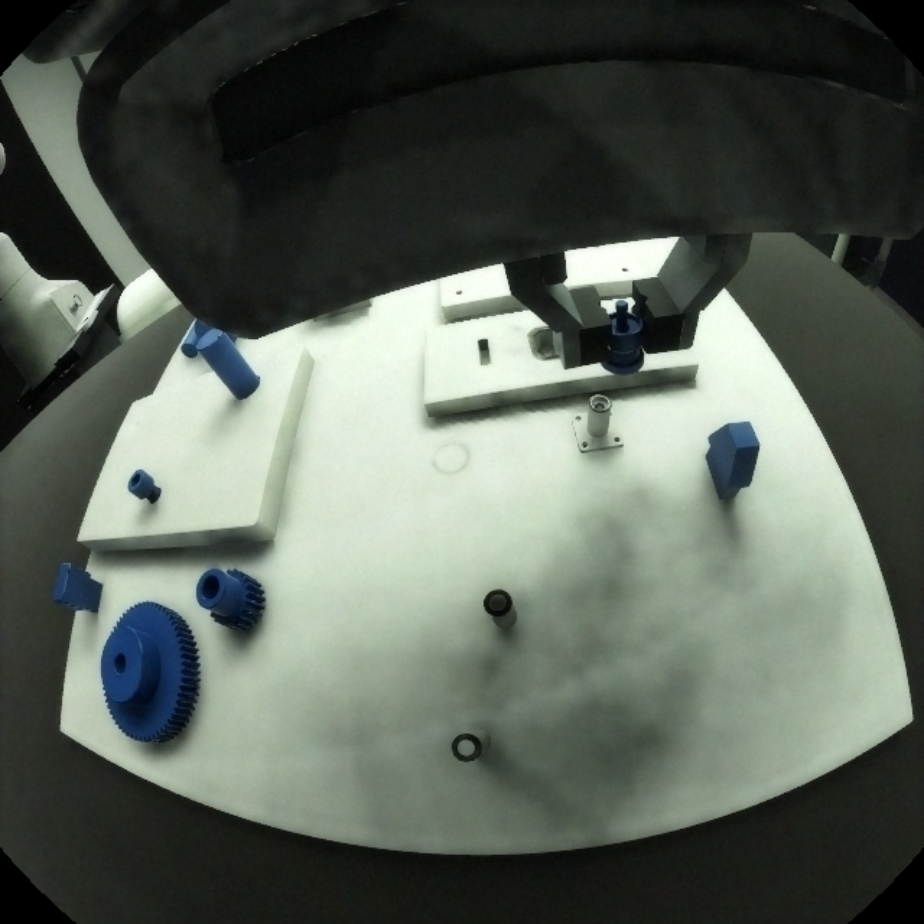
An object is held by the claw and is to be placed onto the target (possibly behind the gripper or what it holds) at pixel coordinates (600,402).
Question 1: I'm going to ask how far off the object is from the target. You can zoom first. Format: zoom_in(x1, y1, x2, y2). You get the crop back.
zoom_in(550, 280, 740, 470)
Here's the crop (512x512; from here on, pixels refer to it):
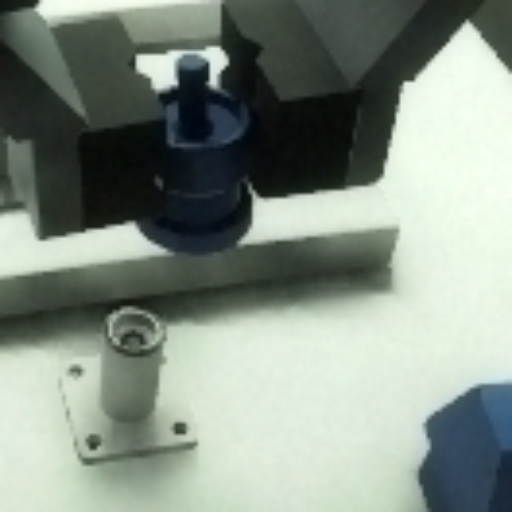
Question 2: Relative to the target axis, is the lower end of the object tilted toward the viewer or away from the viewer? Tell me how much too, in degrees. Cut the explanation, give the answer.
2.4 degrees toward
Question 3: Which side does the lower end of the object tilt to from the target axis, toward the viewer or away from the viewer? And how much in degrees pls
2.4 degrees toward
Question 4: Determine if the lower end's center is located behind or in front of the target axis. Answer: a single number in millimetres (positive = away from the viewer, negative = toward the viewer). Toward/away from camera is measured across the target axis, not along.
4.1
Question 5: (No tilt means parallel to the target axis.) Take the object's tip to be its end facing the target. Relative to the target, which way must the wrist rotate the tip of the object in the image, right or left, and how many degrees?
Left, 4.3 degrees
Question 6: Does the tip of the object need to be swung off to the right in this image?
No.
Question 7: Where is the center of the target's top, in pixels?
(134, 329)
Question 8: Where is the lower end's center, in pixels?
(192, 217)
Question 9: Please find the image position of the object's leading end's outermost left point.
(132, 213)
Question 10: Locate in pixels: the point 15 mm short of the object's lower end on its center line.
(192, 116)
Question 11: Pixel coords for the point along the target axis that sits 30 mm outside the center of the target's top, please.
(147, 153)
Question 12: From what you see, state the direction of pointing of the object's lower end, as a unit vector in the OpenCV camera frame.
[0.26, 0.58, 0.77]
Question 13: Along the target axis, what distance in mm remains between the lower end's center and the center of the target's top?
17.3 mm
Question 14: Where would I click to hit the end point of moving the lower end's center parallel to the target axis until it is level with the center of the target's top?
(180, 312)
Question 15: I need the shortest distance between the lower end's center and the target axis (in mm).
7.2
